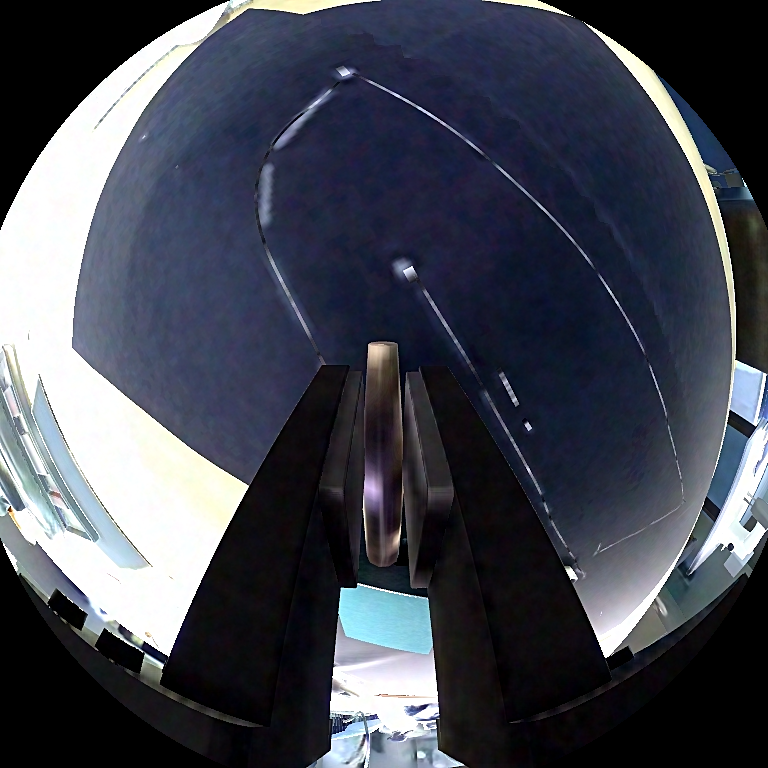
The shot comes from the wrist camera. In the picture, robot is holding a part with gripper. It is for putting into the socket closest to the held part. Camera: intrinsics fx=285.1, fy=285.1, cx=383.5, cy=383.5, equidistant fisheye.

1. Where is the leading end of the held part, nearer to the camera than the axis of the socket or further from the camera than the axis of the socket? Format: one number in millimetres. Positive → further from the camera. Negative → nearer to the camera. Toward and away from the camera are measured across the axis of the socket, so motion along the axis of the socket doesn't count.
-3

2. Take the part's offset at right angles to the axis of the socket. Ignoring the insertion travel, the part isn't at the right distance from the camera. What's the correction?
Move it farther from the camera.

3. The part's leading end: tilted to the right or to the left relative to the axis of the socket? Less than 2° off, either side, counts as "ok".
ok
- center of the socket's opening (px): (402, 551)
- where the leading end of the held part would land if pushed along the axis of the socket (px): (382, 556)

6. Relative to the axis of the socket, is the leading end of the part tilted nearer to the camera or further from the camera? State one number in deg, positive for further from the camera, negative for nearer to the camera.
-2

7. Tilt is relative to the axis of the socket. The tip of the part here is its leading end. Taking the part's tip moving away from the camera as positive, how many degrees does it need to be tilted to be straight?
2°
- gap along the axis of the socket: 1 mm
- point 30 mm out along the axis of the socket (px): (406, 488)
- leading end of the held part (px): (382, 554)
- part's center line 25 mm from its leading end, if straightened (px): (382, 504)
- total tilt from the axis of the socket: 2°
